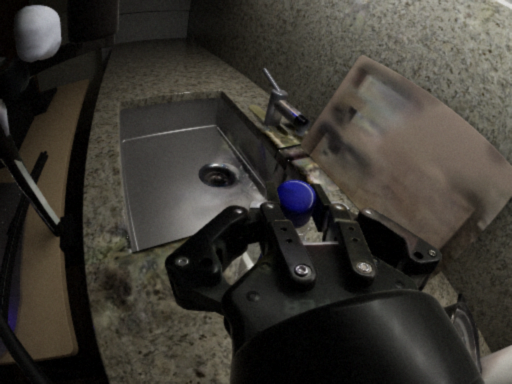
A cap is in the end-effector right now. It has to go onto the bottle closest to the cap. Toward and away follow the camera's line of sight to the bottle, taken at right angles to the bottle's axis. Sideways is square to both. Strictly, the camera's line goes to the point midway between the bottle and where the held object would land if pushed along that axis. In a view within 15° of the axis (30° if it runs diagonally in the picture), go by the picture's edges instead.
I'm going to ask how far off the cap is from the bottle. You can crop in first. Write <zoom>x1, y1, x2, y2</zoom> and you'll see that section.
<zoom>240, 170, 340, 270</zoom>
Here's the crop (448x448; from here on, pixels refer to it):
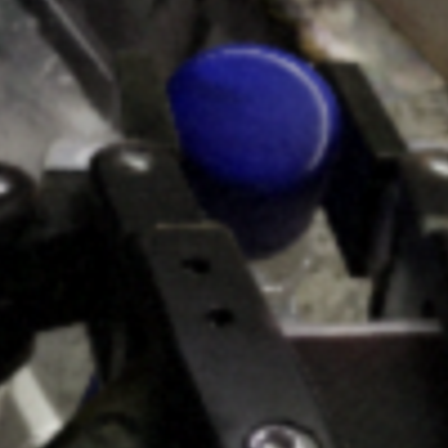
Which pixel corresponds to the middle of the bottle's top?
x=249, y=234
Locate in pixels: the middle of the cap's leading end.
x=233, y=186
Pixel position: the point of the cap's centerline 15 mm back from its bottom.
x=245, y=138
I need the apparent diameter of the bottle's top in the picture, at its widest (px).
138
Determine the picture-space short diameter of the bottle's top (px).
103
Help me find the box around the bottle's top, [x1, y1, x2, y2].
[183, 179, 314, 293]
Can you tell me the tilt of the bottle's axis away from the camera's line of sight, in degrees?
42
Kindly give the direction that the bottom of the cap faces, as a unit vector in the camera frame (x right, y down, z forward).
[0.00, 0.59, 0.81]
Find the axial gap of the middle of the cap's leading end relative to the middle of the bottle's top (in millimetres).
8.3
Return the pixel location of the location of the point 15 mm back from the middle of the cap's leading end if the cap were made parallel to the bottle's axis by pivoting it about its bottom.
x=261, y=129
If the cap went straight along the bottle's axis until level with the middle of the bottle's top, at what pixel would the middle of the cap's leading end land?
x=219, y=214
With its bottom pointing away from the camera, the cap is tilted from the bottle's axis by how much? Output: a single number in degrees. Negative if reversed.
12
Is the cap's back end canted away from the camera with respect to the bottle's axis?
No
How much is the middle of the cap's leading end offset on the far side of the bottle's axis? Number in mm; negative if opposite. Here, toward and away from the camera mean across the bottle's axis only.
0.9
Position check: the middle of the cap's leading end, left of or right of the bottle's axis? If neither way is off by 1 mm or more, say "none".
Left
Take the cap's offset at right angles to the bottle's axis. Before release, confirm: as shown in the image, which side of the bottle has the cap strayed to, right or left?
Left
